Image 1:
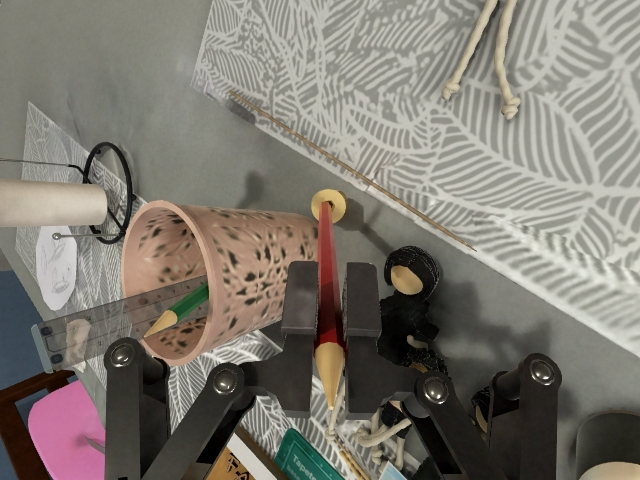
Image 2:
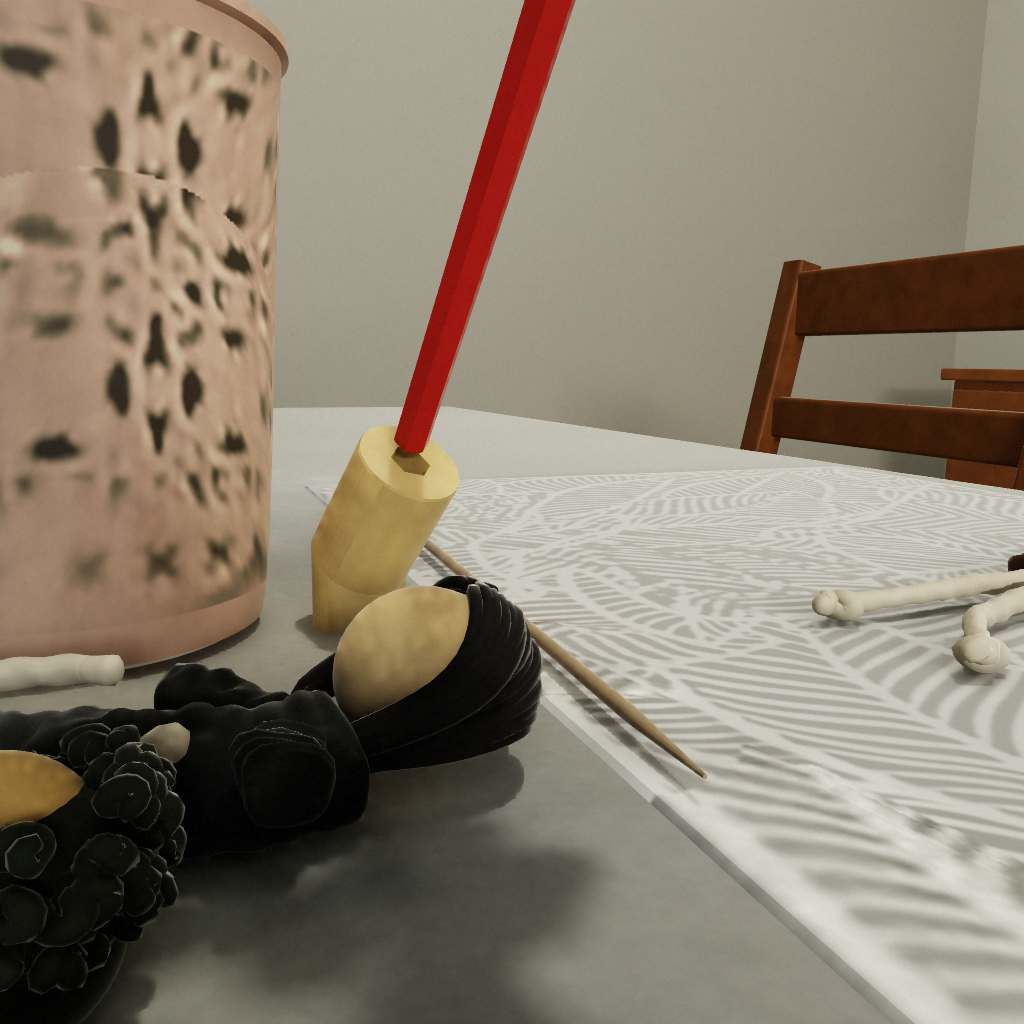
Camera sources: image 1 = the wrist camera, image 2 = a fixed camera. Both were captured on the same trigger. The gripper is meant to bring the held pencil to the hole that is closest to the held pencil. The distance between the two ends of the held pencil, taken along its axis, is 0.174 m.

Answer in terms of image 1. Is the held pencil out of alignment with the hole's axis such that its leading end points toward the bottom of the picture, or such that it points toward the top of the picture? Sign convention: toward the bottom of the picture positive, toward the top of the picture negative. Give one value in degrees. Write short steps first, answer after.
Leading end at (325, 206)
50 mm back along its center line: (325, 227)
If it were straight, that would be at (329, 209)
The difference has a component of 17.6 px toward the bottom of the picture
At about 1.99 px/mm, that's 17.6 / 1.99 = 8.8 mm
Its tail end leans asin(8.8 / 50) = 10° that way, so its leading end points toward the top of the picture
Final answer: -10
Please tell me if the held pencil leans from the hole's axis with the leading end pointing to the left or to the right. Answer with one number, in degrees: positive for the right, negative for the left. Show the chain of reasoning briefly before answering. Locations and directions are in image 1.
Leading end at (325, 206)
50 mm back along its center line: (325, 227)
If it were straight, that would be at (329, 209)
The difference has a component of 3.6 px to the left
At about 1.98 px/mm, that's 3.6 / 1.98 = 1.8 mm
Its tail end leans asin(1.8 / 50) = 2° that way, so its leading end points to the right
Final answer: 2
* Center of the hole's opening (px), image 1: (328, 206)
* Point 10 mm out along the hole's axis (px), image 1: (329, 207)
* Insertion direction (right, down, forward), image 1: [-0.03, -0.13, 0.99]
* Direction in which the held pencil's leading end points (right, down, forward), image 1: [0.01, -0.30, 0.95]
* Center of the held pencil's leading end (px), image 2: (410, 443)
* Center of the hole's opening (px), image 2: (410, 461)
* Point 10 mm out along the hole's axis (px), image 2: (430, 424)
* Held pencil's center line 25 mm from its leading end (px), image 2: (441, 345)
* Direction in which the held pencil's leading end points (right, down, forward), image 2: [-0.31, 0.68, 0.66]
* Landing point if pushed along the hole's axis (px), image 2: (405, 453)
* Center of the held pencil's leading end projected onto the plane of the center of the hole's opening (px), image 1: (324, 206)
